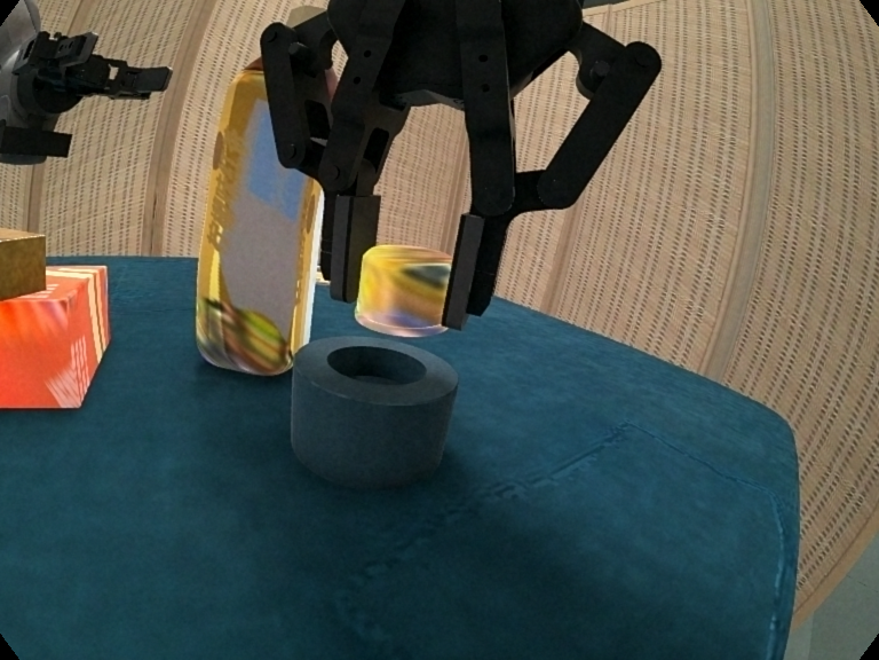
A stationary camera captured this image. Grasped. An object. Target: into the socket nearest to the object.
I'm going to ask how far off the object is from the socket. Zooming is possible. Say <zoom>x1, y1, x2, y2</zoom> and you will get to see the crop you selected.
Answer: <zoom>280, 200, 520, 440</zoom>
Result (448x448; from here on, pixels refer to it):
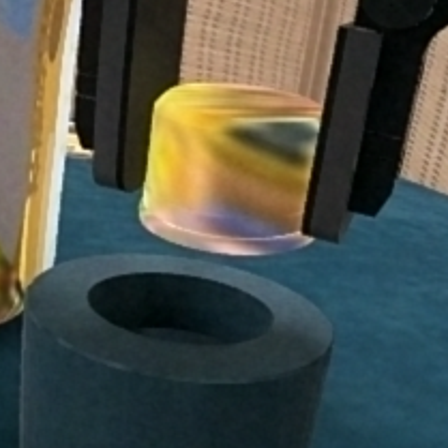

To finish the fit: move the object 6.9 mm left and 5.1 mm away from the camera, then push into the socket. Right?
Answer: No. Swing the object's rear end 3° right and 9° away from the camera, pivoting on its lower end. Then make that move, and push it straight in.
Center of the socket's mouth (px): (181, 304)
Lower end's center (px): (229, 218)
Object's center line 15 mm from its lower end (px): (238, 144)
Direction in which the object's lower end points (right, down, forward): [-0.15, 0.90, 0.40]
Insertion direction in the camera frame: [-0.19, 0.95, 0.26]
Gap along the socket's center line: 21.4 mm
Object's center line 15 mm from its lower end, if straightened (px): (242, 143)
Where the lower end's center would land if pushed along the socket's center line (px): (212, 319)
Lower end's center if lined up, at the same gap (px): (196, 206)
